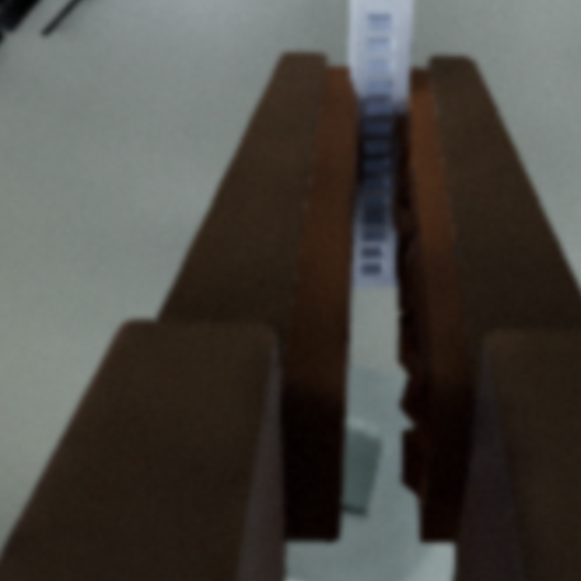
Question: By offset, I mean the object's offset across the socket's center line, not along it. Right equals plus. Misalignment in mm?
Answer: 2.6 mm

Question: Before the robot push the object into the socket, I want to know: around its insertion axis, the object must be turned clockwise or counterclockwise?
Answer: Clockwise

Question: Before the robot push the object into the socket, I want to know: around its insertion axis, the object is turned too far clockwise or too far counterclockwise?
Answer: Too far counterclockwise

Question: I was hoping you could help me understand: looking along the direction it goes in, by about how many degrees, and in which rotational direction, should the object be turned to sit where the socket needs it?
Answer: 18° clockwise
